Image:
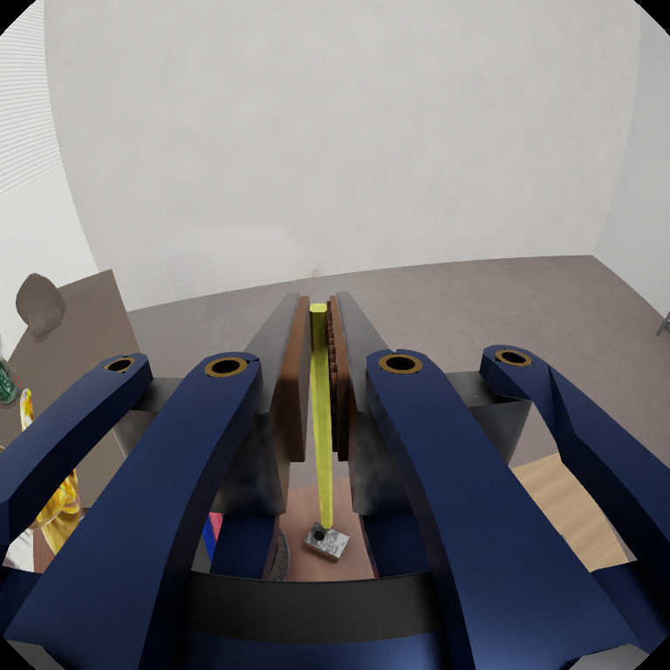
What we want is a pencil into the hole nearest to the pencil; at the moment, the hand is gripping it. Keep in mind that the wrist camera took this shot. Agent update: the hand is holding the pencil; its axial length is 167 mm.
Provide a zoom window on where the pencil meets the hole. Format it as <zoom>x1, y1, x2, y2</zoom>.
<zoom>270, 490, 370, 590</zoom>
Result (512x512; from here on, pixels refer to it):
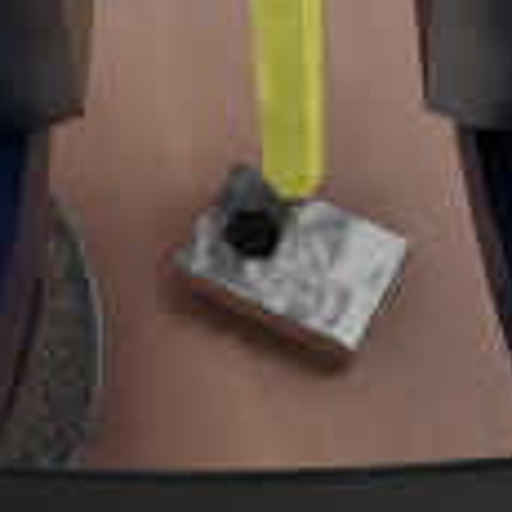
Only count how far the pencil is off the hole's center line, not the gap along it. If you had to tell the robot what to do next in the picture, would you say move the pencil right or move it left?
I'd say move it left.
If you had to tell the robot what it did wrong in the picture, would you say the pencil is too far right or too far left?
I'd say it's too far right.
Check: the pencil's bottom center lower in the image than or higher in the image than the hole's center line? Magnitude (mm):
higher, 2.8 mm
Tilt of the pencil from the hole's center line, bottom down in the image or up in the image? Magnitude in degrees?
down, 12°
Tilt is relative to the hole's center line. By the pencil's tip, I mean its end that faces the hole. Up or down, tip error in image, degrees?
Down 12°
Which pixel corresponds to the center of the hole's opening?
(252, 234)
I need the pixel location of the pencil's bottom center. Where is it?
(295, 209)
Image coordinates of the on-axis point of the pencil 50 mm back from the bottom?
(286, 38)
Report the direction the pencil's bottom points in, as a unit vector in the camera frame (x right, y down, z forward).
[0.00, 0.86, 0.51]
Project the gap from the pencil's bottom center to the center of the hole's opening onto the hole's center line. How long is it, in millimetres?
Unclear from nearly end-on: roughly 0 to 10 mm. A side view would help.
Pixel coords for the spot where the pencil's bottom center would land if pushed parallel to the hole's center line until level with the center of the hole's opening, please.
(296, 215)
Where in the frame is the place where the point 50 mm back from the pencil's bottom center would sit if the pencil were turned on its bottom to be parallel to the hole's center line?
(285, 124)
